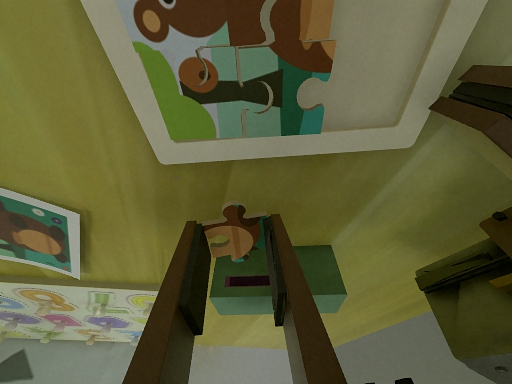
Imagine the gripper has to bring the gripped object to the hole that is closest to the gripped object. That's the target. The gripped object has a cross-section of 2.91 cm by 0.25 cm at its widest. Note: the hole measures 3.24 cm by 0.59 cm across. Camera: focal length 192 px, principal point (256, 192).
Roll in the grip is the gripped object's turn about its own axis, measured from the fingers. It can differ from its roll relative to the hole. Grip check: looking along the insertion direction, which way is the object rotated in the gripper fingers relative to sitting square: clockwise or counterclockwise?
Counterclockwise
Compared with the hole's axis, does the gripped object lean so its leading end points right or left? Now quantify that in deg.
left, 3°
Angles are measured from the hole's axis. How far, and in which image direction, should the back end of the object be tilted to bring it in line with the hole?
3° to the left
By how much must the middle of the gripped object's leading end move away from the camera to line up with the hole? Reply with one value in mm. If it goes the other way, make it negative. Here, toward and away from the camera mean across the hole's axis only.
-6.8
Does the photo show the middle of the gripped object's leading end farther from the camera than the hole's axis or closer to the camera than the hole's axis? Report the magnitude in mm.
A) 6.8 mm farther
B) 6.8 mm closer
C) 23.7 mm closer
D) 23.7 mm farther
A
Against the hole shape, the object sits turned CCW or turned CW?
CCW
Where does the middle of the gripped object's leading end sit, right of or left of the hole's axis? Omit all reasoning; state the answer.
left
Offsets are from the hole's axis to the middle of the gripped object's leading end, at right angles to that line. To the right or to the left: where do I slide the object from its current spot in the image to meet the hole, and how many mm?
To the right, 5.8 mm
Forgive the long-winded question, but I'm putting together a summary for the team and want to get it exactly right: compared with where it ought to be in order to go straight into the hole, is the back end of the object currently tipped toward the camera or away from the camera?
Toward
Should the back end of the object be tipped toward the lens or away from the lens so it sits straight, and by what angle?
Away from the lens, 3°
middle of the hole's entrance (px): (255, 280)
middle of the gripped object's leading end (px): (240, 259)
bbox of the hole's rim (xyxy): [229, 275, 281, 286]
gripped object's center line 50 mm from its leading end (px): (232, 202)
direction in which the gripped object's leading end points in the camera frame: [0.01, 0.72, 0.69]
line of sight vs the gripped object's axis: 27°
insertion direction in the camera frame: [0.08, 0.74, 0.66]
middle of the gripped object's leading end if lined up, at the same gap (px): (252, 267)
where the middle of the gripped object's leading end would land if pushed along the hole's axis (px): (244, 273)
